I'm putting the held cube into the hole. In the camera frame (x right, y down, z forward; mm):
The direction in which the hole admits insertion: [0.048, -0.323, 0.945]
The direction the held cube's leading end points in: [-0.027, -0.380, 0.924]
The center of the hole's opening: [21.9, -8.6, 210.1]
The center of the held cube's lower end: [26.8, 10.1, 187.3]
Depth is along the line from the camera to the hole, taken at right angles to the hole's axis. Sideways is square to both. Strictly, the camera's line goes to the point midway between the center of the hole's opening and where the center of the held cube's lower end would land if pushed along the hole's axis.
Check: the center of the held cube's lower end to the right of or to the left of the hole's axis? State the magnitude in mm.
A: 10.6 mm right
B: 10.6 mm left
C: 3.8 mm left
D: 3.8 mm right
D

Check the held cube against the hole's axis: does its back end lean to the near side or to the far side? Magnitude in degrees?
Far side, 4.4°

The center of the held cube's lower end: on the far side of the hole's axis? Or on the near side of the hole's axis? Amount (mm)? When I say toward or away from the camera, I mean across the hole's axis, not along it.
Far side, 11.5 mm

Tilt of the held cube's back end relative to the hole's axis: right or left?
Right
